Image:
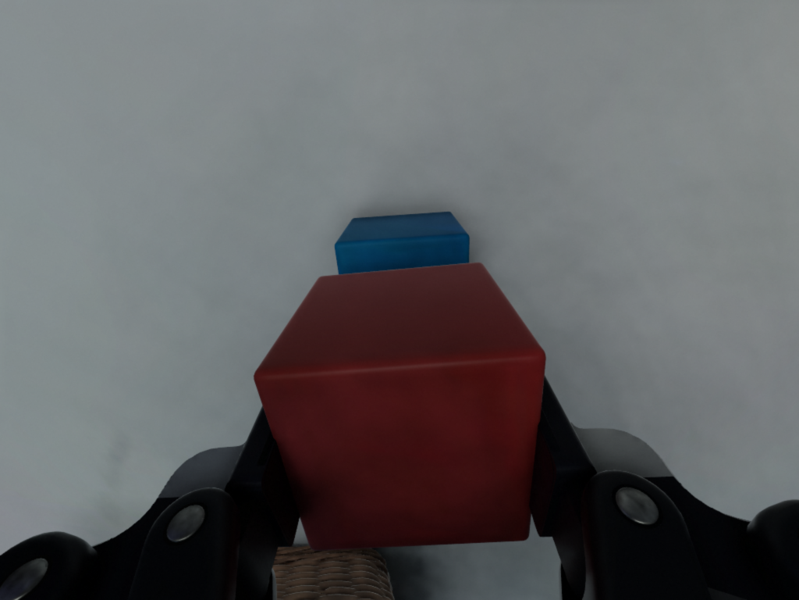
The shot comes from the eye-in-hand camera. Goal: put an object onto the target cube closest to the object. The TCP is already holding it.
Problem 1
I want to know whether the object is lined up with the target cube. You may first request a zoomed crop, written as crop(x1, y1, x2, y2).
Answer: crop(160, 130, 540, 510)
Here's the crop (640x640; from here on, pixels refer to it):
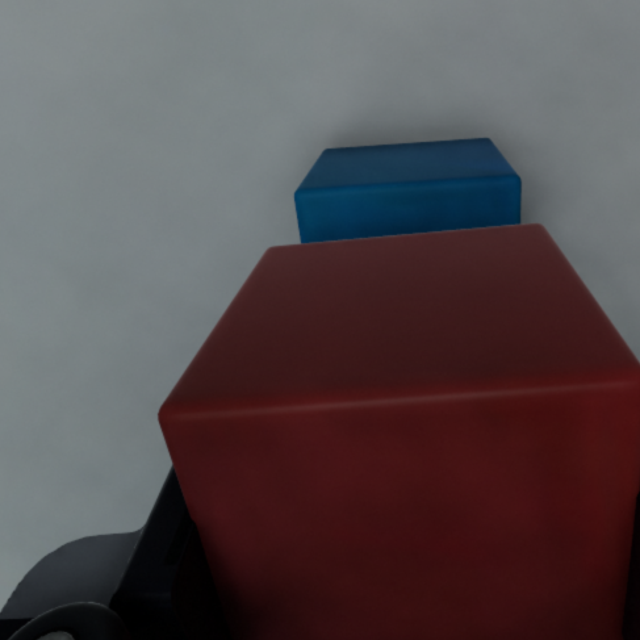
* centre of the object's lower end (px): (415, 352)
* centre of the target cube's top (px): (413, 288)
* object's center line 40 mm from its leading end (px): (417, 511)
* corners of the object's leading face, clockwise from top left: (265, 244), (544, 219), (543, 445), (310, 461)
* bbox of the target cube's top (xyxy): [291, 175, 523, 383]
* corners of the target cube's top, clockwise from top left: (291, 191), (523, 175), (519, 372), (320, 383)
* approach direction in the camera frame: [0.00, -0.41, 0.91]
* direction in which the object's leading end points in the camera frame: [0.01, -0.41, 0.91]
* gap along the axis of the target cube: 25 mm
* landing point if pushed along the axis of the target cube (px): (413, 297)
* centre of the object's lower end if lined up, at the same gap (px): (415, 342)

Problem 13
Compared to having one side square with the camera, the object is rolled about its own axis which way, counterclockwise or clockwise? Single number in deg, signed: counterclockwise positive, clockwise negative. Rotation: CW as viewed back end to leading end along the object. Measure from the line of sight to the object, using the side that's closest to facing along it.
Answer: 4

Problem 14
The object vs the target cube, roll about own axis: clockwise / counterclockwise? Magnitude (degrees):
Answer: counterclockwise, 2 deg

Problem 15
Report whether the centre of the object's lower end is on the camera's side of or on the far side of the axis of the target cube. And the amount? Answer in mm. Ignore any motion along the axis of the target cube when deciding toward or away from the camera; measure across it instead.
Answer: far side, 2 mm

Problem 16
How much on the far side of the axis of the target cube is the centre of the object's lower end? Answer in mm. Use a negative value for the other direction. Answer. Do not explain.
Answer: 2
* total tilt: 1 deg
